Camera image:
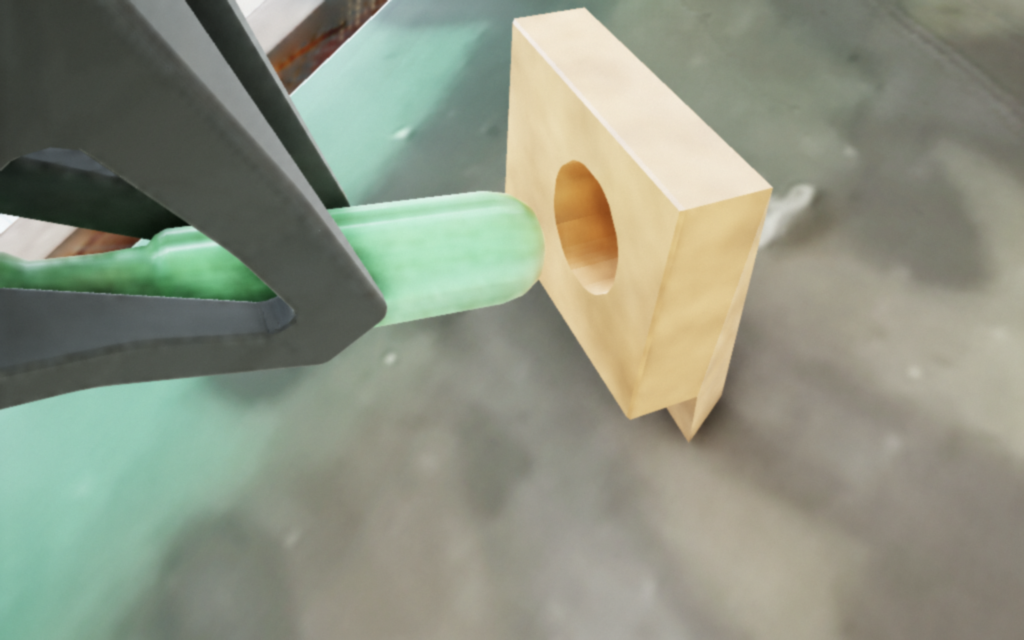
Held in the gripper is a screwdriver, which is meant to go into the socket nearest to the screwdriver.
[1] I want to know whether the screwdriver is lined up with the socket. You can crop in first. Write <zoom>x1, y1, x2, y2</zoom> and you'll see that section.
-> <zoom>170, 60, 710, 600</zoom>
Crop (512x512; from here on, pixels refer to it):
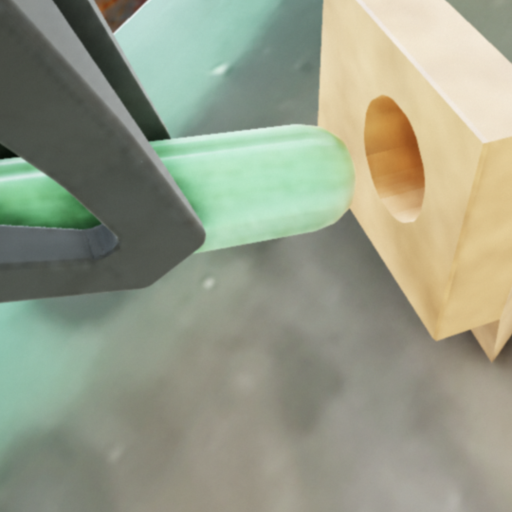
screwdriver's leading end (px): x=347, y=172
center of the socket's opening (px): x=392, y=160
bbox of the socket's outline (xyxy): [364, 94, 424, 222]
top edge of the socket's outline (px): x=376, y=96
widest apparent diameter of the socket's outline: 130 px
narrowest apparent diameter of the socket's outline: 53 px
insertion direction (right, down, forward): [0.92, -0.26, 0.30]
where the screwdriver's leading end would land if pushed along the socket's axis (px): x=385, y=162
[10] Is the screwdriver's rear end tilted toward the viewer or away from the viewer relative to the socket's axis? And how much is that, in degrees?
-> 5.4 degrees toward
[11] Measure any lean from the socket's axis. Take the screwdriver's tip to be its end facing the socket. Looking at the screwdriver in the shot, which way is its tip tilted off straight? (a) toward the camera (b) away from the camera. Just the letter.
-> b
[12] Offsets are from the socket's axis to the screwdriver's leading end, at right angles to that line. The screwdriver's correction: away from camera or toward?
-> Toward the camera.
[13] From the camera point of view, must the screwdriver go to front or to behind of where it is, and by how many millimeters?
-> To front, 3.4 mm
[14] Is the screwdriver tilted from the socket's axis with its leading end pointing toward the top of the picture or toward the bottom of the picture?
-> down
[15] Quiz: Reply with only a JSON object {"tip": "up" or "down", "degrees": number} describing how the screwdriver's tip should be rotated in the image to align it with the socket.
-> {"tip": "up", "degrees": 5.1}
